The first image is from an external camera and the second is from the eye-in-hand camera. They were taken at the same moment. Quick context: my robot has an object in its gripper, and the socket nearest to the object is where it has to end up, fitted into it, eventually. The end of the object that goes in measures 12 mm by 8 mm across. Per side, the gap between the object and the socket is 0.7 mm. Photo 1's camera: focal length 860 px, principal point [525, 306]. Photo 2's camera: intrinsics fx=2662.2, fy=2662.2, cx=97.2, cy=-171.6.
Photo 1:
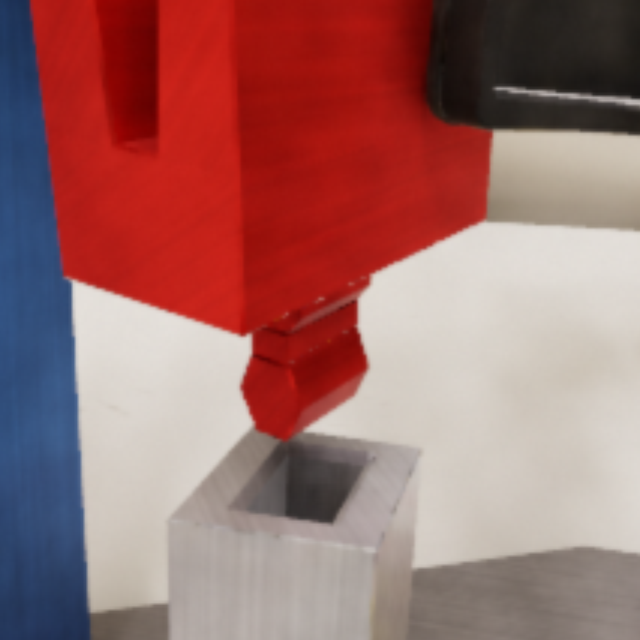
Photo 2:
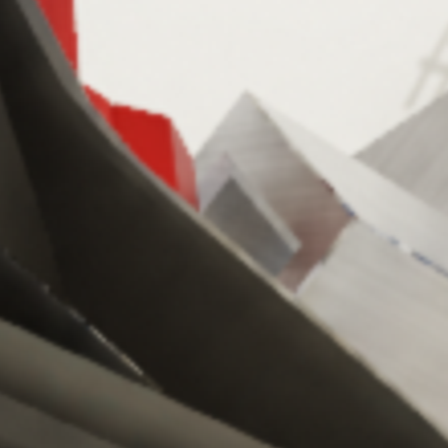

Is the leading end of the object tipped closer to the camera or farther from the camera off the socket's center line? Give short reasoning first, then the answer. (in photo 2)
If it were straight, the object would be seen about 55° from end-on
It's seen about 60° from end-on
Its tail end leans 60 - 55 = 5° farther from the camera, so its leading end points closer to the camera
Final answer: closer
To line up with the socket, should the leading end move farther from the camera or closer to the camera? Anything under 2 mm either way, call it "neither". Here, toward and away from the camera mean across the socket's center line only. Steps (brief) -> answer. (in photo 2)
Photo 2: leading end at [182, 225], socket at [217, 253]
Photo 1: leading end at [307, 413], socket at [307, 479]
Let g be the gap along the axis, d the offset away from photo 2's camera, and s the offset downward in photo 2
s ≈ -0.5 mm
In photo 2 it looks 3.4 mm out along the axis: 0.81 g + 0.59 d = 3.4
In photo 1 it looks 7.1 mm out along the axis: 0.87 g - 0.5 d - 0.03 s = 7.1
Solving: g = 6.4 mm, d = -3.0 mm
Final answer: farther
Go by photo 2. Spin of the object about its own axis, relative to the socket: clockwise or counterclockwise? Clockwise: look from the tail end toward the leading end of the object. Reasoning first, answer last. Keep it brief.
Across its leading end, its midline runs from [159, 245] to [206, 204]
Matched to the socket, that would run from [161, 252] to [204, 197]
So it's rolled about 20° clockwise
Final answer: clockwise
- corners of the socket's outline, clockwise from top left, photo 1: [284, 442], [372, 455], [335, 521], [233, 506]
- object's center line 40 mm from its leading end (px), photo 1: [305, 34]
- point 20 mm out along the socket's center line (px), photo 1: [314, 305]
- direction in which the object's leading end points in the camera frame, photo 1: [-0.09, 0.92, 0.39]
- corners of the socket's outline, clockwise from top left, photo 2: [222, 159], [294, 247], [211, 353], [145, 259]
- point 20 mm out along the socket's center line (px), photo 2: [31, 144]
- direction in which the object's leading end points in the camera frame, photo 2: [0.75, 0.52, 0.41]
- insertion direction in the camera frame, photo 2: [0.73, 0.49, 0.48]
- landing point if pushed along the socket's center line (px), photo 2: [240, 259]
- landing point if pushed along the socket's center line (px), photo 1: [305, 465]
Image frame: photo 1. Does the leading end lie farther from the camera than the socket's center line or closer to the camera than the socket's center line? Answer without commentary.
farther
